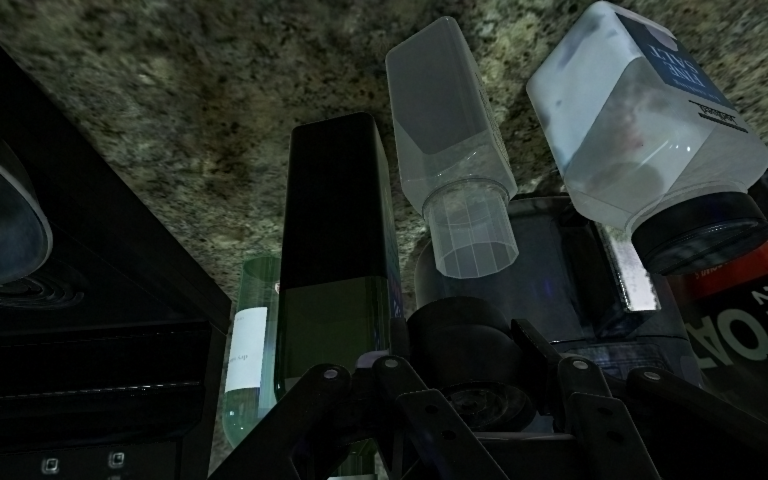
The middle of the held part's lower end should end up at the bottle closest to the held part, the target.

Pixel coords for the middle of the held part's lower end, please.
(454, 333)
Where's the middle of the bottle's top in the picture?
(477, 261)
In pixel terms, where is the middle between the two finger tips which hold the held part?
(456, 334)
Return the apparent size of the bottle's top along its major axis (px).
82
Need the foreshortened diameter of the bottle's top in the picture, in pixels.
34
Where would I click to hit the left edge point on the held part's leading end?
(403, 343)
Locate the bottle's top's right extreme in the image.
(518, 253)
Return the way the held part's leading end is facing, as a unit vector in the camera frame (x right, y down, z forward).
[-0.01, -0.59, 0.81]
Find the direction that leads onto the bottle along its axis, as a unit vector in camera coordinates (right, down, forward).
[-0.08, -0.86, 0.51]
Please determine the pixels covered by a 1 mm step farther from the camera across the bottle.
0.9
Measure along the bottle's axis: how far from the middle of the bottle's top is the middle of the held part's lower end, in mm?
37 mm
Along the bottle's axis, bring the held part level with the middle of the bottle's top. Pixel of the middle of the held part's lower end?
(441, 260)
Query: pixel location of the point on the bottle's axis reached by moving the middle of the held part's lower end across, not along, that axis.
(493, 332)
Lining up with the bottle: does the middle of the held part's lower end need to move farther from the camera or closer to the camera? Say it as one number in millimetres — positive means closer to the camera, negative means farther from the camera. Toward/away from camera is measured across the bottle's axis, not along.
-8
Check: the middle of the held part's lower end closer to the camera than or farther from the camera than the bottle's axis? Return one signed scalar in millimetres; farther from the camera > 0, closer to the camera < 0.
-8
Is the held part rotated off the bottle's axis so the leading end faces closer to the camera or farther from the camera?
Farther
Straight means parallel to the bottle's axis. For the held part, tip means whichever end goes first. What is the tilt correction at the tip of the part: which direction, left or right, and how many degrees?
Right, 3°
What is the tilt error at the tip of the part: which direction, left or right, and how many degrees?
Left, 3°
